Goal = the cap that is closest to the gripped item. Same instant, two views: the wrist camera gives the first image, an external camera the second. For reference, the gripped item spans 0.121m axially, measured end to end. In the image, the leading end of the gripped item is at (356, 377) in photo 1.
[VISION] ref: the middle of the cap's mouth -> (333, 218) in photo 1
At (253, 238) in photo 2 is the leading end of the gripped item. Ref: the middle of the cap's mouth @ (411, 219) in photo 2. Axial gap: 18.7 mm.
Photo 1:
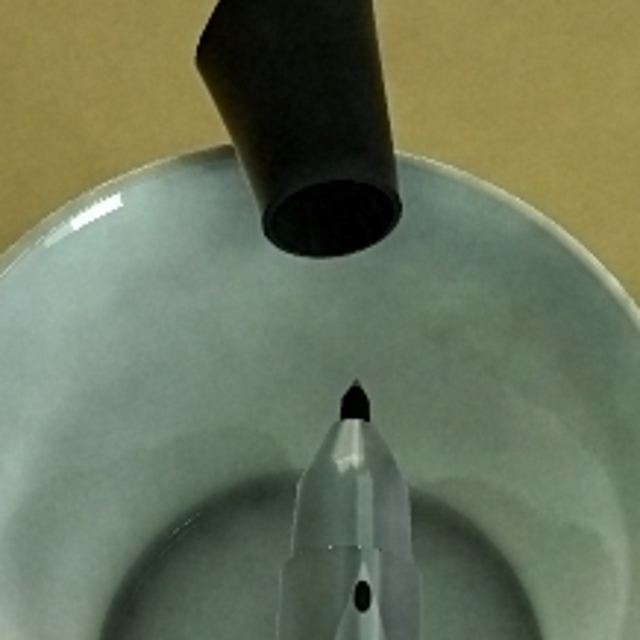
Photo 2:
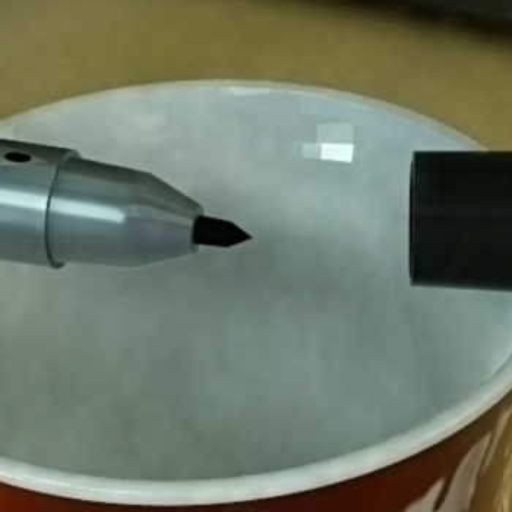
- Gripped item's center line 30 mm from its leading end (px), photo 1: (349, 628)
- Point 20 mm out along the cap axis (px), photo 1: (359, 376)
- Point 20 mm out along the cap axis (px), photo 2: (241, 219)
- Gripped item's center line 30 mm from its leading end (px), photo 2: (21, 202)
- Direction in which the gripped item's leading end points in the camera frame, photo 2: [0.95, 0.17, -0.27]
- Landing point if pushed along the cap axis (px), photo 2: (411, 238)
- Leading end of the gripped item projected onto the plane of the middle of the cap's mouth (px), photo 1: (332, 232)
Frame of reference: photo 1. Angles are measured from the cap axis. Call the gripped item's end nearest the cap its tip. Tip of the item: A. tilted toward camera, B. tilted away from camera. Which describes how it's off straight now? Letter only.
B
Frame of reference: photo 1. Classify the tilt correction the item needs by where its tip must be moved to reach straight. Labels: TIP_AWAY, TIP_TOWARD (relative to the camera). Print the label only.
TIP_TOWARD
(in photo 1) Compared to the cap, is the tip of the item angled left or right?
Right.
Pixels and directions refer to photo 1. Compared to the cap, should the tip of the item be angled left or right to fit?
Left.
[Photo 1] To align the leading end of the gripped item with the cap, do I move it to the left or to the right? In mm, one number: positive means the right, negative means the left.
0.3
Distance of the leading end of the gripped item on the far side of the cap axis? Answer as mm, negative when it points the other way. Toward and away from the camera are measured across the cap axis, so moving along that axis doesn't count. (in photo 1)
2.7
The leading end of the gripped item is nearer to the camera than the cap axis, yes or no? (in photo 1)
No
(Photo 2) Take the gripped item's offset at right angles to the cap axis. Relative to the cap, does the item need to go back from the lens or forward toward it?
Forward toward the lens, 1.5 mm.
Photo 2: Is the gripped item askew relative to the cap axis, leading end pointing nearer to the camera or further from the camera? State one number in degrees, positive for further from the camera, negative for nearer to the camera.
-6
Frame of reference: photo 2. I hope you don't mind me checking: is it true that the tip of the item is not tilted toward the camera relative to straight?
No
